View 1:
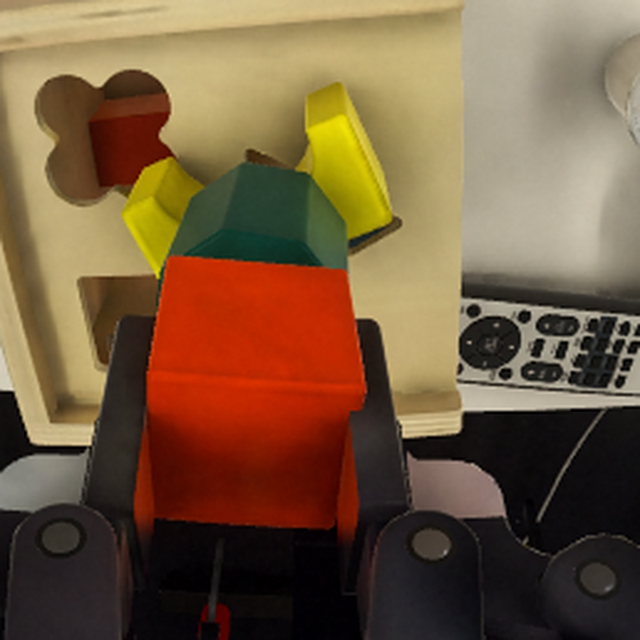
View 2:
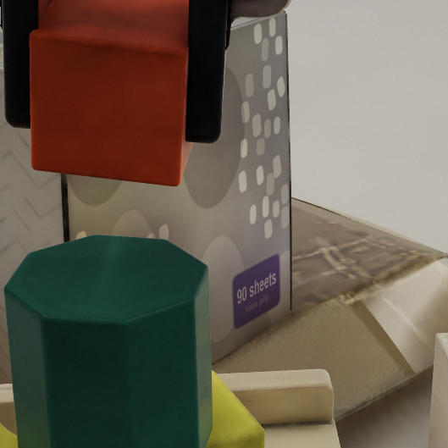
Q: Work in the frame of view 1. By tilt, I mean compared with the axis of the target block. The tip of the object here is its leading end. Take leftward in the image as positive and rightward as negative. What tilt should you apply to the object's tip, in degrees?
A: -4°
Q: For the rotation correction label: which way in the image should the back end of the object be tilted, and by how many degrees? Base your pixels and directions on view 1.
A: Left, 4°
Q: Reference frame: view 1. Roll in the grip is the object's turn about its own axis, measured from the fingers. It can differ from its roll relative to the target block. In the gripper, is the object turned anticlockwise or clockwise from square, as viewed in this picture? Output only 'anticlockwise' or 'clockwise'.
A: clockwise
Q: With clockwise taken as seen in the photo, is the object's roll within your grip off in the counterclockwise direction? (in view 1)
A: No
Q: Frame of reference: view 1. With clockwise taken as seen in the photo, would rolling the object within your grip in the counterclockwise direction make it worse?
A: No
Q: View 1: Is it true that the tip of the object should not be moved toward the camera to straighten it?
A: Yes
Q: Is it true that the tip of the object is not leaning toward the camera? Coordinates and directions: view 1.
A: No
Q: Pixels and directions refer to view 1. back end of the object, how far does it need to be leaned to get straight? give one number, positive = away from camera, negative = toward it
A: -4°
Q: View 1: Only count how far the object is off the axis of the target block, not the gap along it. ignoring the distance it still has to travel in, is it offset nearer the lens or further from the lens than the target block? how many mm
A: nearer the lens, 12.3 mm
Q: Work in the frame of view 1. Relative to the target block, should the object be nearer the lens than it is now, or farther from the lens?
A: Farther
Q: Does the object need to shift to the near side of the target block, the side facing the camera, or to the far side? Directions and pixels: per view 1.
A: far
